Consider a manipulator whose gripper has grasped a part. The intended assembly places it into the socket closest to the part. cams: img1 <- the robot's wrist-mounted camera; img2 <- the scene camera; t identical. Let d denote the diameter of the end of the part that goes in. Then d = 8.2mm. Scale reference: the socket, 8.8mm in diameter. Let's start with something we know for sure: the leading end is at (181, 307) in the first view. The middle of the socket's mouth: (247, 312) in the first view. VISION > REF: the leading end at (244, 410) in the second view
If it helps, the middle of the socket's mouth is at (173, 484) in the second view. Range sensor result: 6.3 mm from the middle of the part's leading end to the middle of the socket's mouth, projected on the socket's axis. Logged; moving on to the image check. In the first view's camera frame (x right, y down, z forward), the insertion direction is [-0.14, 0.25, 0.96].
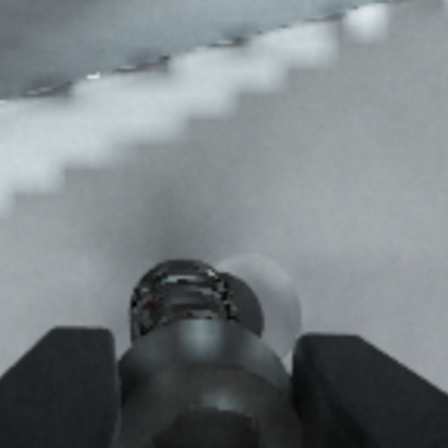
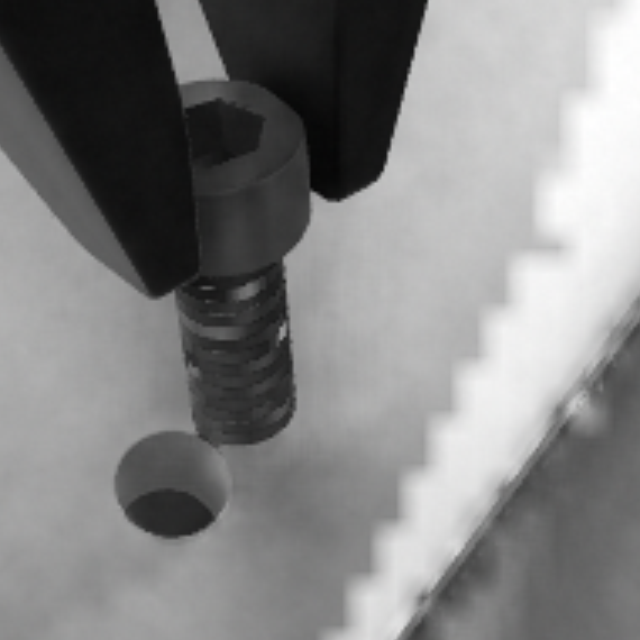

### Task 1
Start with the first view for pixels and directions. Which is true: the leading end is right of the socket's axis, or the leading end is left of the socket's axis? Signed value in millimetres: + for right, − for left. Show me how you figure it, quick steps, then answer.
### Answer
Leading end at (181, 307), socket at (247, 312)
Gap along the axis ≈ 6.3 mm
Pushed straight in, it lands at (167, 312)
Its miss has a component of 79.5 px left
Scale that way ≈ 11.94 px/mm
Offset = 79.5 / 11.94 = 6.7 mm
So: -6.7
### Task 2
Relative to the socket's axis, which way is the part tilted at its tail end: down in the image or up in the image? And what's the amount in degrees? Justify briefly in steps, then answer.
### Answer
Leading end at (181, 307)
20 mm back along its center line: (198, 408)
If it were straight, that would be at (232, 289)
The difference has a component of 118.3 px down in the image
At about 15.49 px/mm, that's 118.3 / 15.49 = 7.6 mm
Its tail end leans asin(7.6 / 20) = 22° that way, so its leading end points up in the image
So: Down, 22 degrees
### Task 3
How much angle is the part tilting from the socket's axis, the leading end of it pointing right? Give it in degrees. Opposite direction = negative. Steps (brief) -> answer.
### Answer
Leading end at (181, 307)
20 mm back along its center line: (198, 408)
If it were straight, that would be at (232, 289)
The difference has a component of 30.7 px left
At about 14.77 px/mm, that's 30.7 / 14.77 = 2.1 mm
Its tail end leans asin(2.1 / 20) = 6° that way, so its leading end points right
So: +6
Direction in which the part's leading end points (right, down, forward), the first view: [-0.03, -0.14, 0.99]
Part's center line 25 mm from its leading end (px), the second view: (216, 168)
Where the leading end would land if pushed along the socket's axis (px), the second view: (239, 439)
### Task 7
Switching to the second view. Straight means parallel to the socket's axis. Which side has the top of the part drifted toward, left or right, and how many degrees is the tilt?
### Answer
Left, 11°
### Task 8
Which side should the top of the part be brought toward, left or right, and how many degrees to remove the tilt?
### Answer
Right, 11°
